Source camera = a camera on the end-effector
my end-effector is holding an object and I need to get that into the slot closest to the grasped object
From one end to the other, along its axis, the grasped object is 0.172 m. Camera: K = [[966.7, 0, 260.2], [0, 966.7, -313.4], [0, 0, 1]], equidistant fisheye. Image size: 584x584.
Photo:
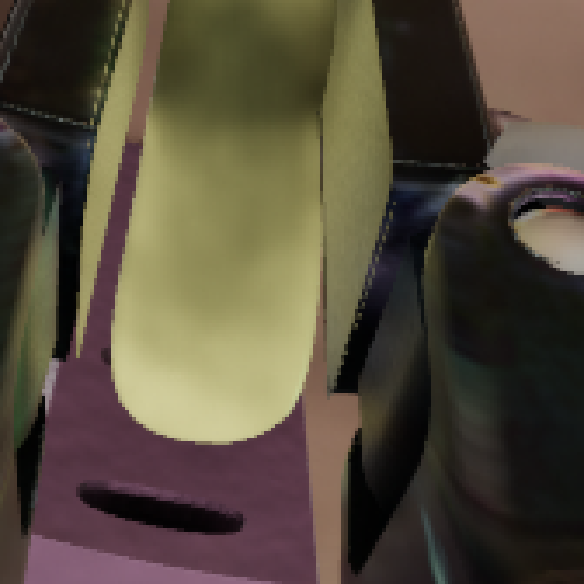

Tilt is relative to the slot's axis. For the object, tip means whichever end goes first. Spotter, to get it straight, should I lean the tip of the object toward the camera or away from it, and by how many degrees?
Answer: Toward the camera, 11°
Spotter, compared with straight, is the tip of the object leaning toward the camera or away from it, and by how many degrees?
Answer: Away from the camera, 11°
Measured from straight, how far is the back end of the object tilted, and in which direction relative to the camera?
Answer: 11°, toward the camera
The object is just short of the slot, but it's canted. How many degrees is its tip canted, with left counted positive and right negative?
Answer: -10°
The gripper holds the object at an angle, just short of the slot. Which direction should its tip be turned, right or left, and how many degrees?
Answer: Left, 10 degrees
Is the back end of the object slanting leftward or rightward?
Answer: It slants leftward.
